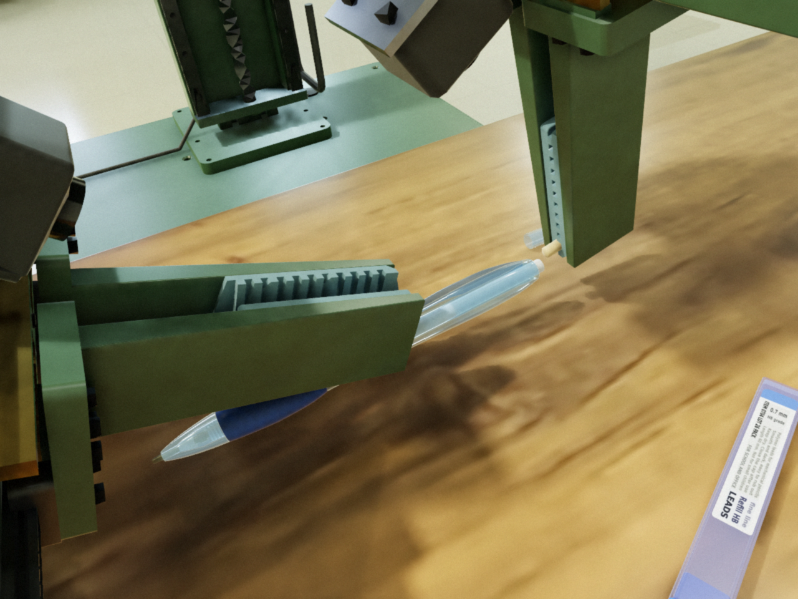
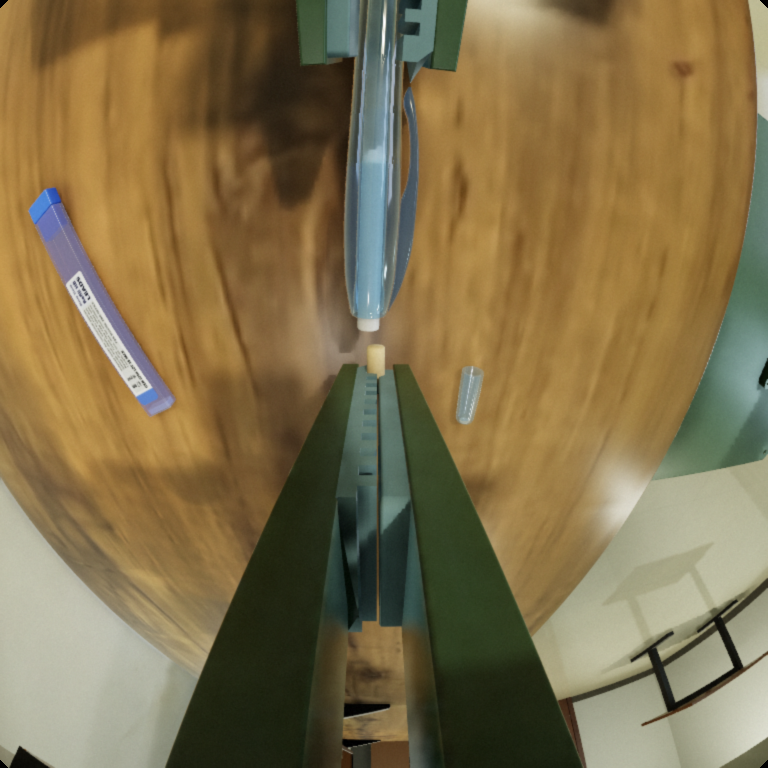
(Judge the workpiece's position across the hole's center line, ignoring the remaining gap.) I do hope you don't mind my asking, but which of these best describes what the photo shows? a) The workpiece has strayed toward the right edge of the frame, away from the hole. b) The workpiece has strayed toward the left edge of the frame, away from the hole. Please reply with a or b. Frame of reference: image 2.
a
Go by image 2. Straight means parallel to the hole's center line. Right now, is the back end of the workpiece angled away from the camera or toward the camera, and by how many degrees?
Toward the camera, 6 degrees
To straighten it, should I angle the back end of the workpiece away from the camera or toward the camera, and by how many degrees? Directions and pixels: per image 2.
Away from the camera, 6 degrees
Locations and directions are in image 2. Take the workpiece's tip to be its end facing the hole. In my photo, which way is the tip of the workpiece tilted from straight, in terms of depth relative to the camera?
Away from the camera
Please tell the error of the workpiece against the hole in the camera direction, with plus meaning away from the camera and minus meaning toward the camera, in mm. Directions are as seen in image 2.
-2.2 mm
